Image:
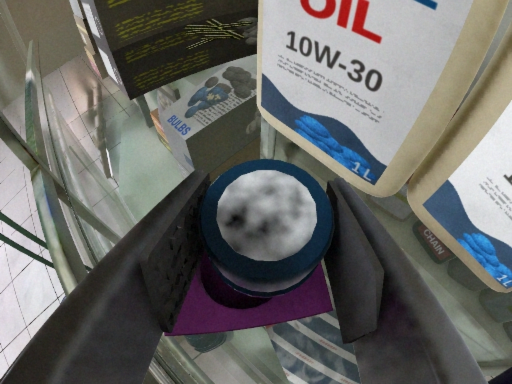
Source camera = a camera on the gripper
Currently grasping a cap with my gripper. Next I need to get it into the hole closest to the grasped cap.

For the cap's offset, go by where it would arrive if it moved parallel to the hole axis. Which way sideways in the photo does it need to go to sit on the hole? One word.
left
